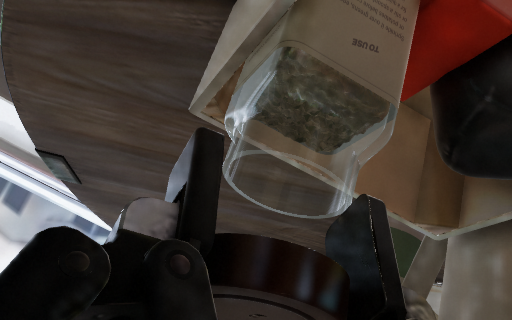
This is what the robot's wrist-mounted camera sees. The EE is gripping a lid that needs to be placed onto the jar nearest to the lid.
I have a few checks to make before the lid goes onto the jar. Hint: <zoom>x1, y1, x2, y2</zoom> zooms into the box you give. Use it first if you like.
<zoom>150, 40, 430, 320</zoom>
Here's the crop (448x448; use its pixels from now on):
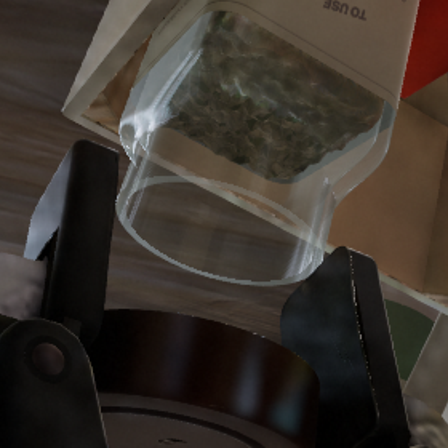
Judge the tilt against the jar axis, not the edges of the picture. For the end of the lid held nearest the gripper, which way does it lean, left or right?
right
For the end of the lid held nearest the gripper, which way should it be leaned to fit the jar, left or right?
left
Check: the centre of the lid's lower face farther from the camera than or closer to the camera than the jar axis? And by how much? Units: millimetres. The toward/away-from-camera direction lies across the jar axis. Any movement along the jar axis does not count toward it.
Closer, 5.8 mm
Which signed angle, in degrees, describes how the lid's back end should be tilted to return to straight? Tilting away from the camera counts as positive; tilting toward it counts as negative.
+2°
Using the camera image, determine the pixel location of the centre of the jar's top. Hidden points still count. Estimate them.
(217, 235)
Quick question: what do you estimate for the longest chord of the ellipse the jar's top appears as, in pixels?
213 px
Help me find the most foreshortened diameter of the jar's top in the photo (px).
96 px
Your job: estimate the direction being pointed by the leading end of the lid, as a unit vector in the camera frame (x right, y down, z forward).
[0.17, -0.85, 0.50]
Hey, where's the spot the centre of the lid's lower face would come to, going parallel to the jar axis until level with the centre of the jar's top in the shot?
(224, 221)
